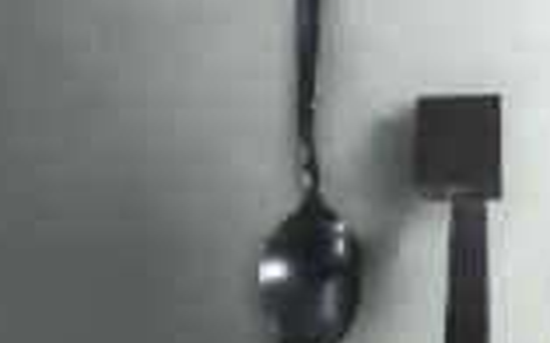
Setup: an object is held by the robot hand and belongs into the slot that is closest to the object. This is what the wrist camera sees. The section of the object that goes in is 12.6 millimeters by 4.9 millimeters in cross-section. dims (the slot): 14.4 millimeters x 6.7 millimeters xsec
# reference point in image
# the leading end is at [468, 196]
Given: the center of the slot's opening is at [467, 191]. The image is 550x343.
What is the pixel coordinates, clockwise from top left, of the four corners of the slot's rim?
[446, 187], [488, 187], [489, 194], [447, 195]
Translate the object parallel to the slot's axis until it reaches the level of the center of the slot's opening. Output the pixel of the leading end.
[468, 191]
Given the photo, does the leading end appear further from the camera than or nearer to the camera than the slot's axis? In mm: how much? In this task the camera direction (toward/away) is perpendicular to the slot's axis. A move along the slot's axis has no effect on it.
Can't tell exactly from this view: somewhere between 8.0 mm nearer and 6.0 mm further. I'd look again from closer, or from another side.
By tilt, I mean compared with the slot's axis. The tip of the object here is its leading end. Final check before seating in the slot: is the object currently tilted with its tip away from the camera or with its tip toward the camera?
It is tilted with its tip 21° away from the camera.
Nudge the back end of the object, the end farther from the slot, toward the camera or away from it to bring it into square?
Away from it
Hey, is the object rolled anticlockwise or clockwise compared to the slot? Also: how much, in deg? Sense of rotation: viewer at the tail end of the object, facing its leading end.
Unclear from this view: probably between 13° clockwise and 31° anticlockwise. A closer look or another angle would help.
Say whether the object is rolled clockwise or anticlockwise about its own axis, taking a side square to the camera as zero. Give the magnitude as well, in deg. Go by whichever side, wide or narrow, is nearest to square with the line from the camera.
Hard to tell from this view: somewhere between 27° clockwise and 17° anticlockwise. A closer look or another angle would help.
